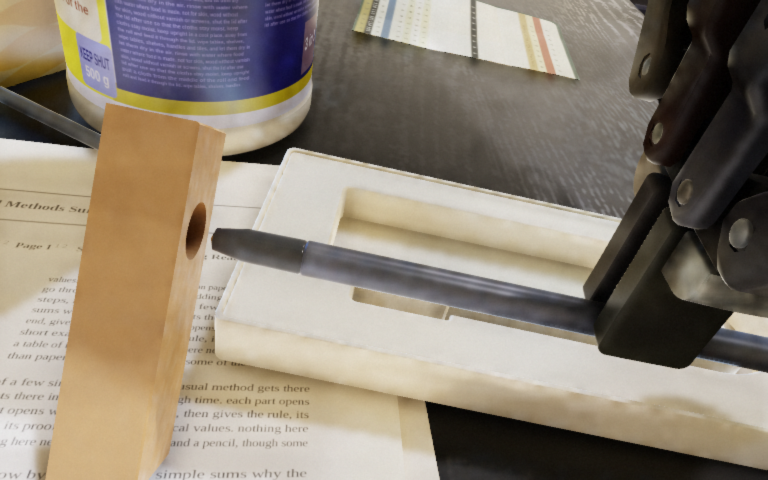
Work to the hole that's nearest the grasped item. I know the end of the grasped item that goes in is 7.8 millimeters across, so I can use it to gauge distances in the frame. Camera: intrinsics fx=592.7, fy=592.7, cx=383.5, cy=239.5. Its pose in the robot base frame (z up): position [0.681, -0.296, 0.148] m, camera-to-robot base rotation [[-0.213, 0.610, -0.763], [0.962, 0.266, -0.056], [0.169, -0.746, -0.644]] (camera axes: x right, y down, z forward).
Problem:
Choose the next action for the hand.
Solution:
It's lined up and straight, so push it straight in.

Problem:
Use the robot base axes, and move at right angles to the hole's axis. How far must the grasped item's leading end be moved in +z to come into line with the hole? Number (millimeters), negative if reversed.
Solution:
+1.6

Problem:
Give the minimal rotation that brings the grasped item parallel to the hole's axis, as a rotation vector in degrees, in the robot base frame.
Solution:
[1, 0, 0]

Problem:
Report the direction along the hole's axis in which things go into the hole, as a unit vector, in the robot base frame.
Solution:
[0.11, -0.99, 0.00]

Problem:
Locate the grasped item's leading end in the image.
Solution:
[210, 238]

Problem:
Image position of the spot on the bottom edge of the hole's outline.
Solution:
[189, 260]

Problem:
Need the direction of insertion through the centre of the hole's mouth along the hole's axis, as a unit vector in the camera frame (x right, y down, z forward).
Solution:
[-0.98, -0.20, -0.03]

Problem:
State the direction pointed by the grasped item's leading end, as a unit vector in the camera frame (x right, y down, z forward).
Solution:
[-0.98, -0.21, -0.05]

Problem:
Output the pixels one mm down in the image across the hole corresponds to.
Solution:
4.4

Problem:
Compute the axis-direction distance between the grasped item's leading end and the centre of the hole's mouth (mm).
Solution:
3.2

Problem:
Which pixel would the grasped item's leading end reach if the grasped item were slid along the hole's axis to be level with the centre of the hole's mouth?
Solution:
[197, 235]
